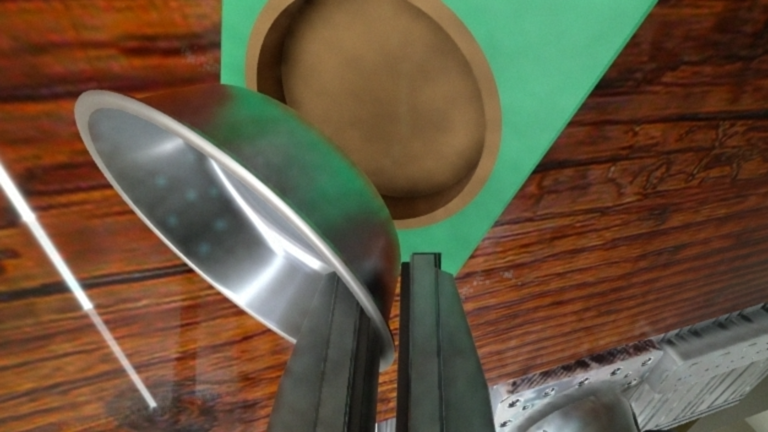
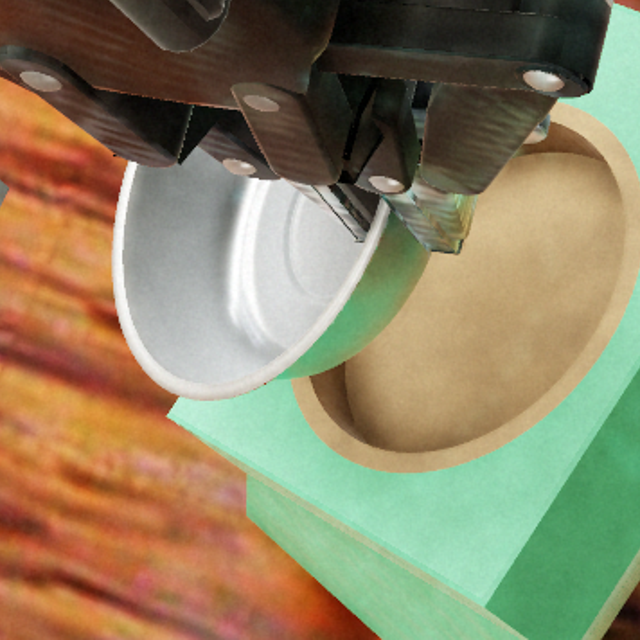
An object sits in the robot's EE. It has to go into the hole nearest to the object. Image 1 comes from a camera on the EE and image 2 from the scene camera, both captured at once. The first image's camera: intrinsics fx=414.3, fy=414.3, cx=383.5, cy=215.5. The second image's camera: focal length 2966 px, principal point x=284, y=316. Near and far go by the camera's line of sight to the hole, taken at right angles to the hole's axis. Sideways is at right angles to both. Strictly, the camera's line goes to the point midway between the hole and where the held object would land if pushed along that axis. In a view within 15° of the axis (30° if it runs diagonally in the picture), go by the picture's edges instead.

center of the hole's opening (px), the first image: x=362, y=122
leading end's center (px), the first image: x=299, y=191
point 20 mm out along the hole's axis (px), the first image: x=328, y=158
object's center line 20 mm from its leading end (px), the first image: x=238, y=254
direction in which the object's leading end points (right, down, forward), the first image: [0.52, -0.68, 0.51]
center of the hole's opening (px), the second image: x=459, y=281
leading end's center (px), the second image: x=346, y=217
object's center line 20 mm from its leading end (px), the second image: x=257, y=182
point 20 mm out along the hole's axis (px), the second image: x=397, y=227
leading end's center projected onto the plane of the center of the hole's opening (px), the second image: x=442, y=298
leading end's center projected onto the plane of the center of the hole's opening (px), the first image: x=354, y=132
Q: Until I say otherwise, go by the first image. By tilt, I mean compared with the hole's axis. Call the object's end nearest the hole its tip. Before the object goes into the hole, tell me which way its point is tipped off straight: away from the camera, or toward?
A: Toward
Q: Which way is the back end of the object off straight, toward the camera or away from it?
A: Away from the camera, by 15.4°.
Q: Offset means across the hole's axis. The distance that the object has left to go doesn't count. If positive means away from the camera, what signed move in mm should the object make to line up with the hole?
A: -4 mm
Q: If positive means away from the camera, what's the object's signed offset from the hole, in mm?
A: +4 mm
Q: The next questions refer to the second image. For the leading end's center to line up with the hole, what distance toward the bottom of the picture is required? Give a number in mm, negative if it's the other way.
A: -4
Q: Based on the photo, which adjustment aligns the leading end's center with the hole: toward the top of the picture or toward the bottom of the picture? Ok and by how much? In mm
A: up, 4 mm
